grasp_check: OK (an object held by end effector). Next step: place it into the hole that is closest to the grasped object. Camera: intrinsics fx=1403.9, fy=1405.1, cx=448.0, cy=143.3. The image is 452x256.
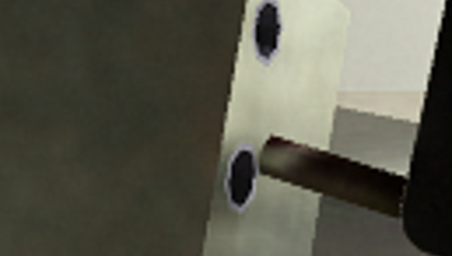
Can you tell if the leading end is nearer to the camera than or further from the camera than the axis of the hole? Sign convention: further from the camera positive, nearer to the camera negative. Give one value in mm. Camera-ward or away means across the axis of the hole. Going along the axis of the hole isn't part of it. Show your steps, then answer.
Leading end at (267, 155), hole at (242, 177)
Gap along the axis ≈ 1.4 mm
Pushed straight in, it lands at (254, 153)
Its miss has a component of 10.0 px further from the camera
Scale that way ≈ 4.36 px/mm
Offset = 10.0 / 4.36 = 2.3 mm
=> 2.3
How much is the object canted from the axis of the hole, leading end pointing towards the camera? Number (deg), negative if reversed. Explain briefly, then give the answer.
Leading end at (267, 155)
10 mm back along its center line: (358, 184)
If it were straight, that would be at (360, 165)
The difference has a component of 2.4 px further from the camera
At about 3.65 px/mm, that's 2.4 / 3.65 = 0.7 mm
Its back end leans asin(0.7 / 10) = 4° that way, so its leading end points nearer to the camera
=> 4
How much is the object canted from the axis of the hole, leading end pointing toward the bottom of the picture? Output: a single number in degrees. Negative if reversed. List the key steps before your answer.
Leading end at (267, 155)
10 mm back along its center line: (358, 184)
If it were straight, that would be at (360, 165)
The difference has a component of 19.4 px toward the bottom of the picture
At about 10.15 px/mm, that's 19.4 / 10.15 = 1.9 mm
Its back end leans asin(1.9 / 10) = 11° that way, so its leading end points toward the top of the picture
=> -11
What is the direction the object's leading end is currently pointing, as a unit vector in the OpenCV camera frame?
[-0.93, -0.29, 0.24]
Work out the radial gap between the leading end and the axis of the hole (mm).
3.4 mm
